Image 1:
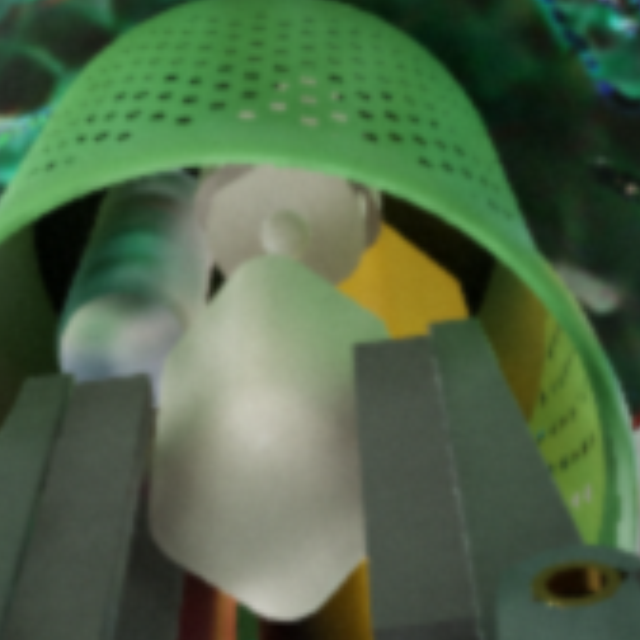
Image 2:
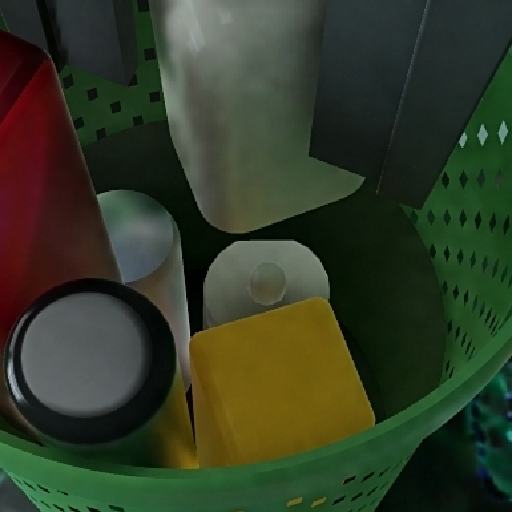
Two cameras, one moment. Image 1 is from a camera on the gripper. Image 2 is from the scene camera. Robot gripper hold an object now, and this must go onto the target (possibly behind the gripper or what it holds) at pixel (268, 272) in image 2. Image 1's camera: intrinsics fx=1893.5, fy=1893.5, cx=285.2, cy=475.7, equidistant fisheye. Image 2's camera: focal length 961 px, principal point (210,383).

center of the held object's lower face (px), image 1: (277,360)
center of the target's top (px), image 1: (285,244)
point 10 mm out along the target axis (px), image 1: (284,269)
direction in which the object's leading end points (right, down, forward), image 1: [0.00, -0.48, 0.88]
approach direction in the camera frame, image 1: [0.01, -0.42, 0.91]
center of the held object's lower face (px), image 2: (267,146)
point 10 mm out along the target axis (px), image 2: (270,242)
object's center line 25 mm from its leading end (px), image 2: (268,14)
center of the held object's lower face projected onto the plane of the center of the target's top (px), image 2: (259,279)
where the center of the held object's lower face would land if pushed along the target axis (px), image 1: (281,257)

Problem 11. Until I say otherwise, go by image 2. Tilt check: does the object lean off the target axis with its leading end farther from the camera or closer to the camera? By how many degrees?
farther, 4°

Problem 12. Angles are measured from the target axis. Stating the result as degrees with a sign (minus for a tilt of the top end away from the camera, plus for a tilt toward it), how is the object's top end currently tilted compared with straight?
+4°

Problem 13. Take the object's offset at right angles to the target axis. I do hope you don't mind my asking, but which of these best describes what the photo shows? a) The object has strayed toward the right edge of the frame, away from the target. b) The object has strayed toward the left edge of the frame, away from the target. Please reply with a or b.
b

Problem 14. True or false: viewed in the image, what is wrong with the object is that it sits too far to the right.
False

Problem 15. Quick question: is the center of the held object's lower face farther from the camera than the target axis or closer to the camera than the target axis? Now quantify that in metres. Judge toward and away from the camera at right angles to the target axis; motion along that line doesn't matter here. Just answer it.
closer, 0.001 m

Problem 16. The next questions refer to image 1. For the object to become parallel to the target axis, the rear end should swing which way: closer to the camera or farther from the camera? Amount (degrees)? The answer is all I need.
closer, 4°

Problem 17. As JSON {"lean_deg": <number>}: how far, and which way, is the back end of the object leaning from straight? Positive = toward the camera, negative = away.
{"lean_deg": -4}
